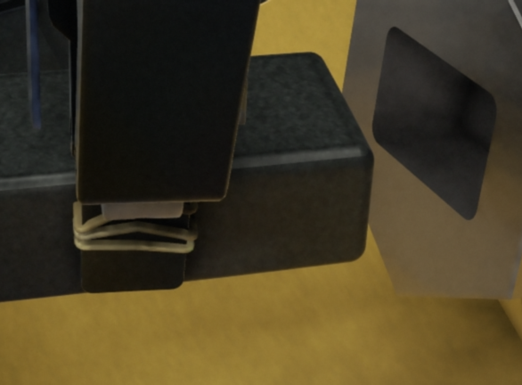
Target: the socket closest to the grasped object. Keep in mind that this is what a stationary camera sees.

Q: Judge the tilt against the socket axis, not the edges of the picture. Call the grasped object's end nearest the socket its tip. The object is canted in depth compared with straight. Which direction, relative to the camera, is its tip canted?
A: Toward the camera
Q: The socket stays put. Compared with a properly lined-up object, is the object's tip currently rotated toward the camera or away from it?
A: The tip is rotated 13° toward the camera.
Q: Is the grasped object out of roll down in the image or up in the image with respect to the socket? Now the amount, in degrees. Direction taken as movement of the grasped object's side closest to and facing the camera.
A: 7 degrees down
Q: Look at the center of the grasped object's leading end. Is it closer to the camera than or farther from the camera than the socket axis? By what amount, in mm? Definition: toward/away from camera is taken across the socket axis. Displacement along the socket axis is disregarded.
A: 2.0 mm farther
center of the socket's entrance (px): (429, 120)
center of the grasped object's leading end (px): (345, 152)
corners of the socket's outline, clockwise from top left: (389, 21), (500, 100), (473, 226), (369, 136)
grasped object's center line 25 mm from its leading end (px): (243, 161)
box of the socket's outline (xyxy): [369, 21, 500, 226]
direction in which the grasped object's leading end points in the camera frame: [0.96, -0.10, 0.26]
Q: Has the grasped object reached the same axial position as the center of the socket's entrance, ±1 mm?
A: no
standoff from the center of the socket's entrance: 23.5 mm
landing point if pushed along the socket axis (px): (427, 145)
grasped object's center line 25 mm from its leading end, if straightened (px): (251, 159)
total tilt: 13 degrees
